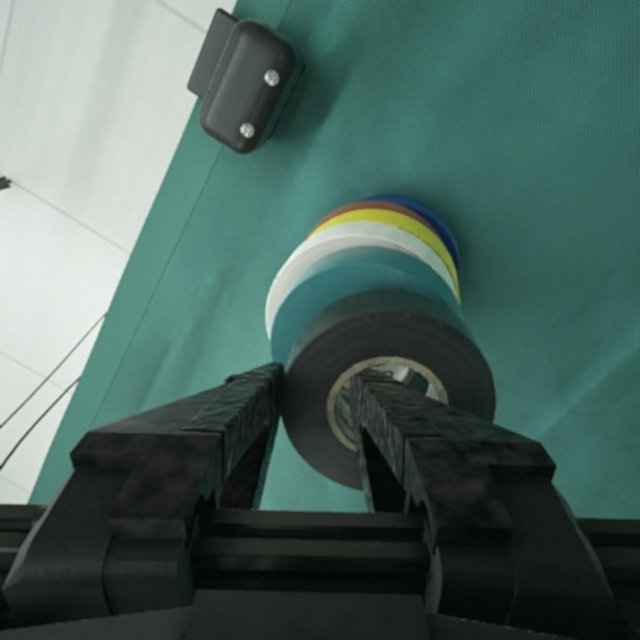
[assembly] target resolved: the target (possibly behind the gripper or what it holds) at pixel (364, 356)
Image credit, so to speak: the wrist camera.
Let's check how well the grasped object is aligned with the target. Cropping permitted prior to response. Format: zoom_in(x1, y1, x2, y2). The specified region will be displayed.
zoom_in(190, 180, 560, 550)
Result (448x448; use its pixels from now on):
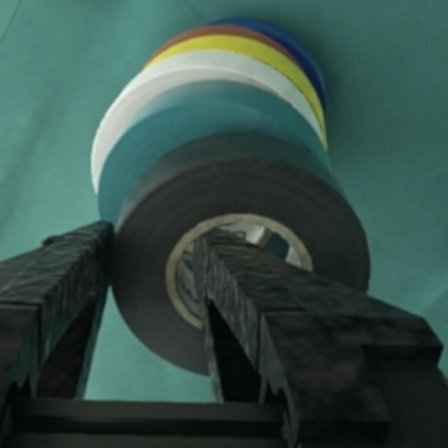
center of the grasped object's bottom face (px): (234, 241)
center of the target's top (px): (211, 213)
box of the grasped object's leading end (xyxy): [117, 131, 354, 337]
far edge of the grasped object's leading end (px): (216, 336)
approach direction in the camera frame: [0.19, -0.44, 0.88]
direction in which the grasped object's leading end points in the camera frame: [0.05, -0.39, 0.92]
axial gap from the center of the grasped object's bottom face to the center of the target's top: 7 mm
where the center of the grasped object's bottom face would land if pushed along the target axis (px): (236, 228)
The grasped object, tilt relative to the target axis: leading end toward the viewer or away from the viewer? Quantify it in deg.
away, 5°
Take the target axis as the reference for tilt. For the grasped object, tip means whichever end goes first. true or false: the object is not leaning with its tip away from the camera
false
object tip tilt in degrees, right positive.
-8
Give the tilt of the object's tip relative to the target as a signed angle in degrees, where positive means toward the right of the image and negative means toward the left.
-8°
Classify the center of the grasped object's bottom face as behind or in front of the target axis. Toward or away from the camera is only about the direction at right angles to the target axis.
behind
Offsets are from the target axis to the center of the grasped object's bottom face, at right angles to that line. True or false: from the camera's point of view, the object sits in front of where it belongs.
False
